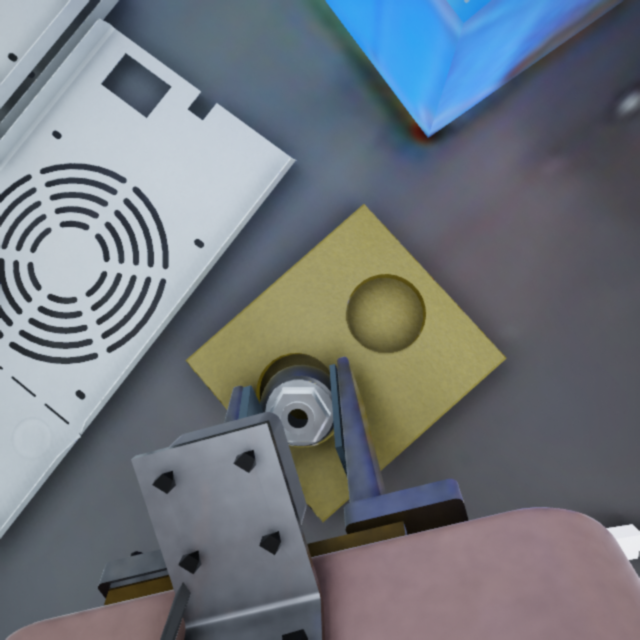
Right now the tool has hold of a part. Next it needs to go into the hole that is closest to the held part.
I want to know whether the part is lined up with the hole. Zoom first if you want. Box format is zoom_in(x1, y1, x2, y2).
zoom_in(210, 350, 380, 520)
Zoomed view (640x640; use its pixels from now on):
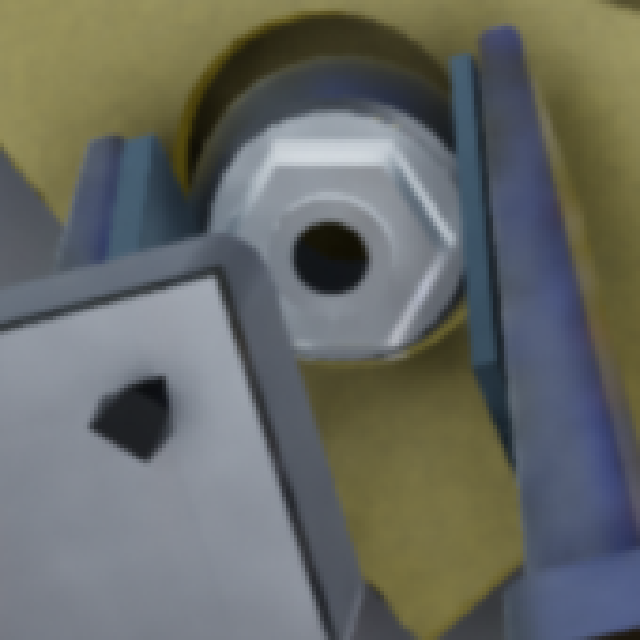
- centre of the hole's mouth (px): [323, 162]
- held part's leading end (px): [348, 204]
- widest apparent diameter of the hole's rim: 304 px
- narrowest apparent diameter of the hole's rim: 298 px
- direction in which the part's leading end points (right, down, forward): [0.08, -0.18, 0.98]
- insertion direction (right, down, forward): [0.05, 0.09, 0.99]
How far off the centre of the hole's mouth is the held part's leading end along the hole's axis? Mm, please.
Unclear from nearly end-on: probably 2 to 25 mm. A side view would help.
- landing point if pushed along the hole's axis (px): [356, 199]
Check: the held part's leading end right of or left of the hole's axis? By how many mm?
3.4 mm right
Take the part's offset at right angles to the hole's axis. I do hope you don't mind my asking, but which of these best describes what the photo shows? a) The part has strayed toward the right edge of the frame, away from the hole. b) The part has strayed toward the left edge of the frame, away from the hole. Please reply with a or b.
a
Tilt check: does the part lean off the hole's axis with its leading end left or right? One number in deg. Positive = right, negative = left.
1.7
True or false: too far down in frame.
True
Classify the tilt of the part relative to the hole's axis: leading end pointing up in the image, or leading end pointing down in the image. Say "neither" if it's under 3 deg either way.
up
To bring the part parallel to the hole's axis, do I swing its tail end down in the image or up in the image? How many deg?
15.7 deg up
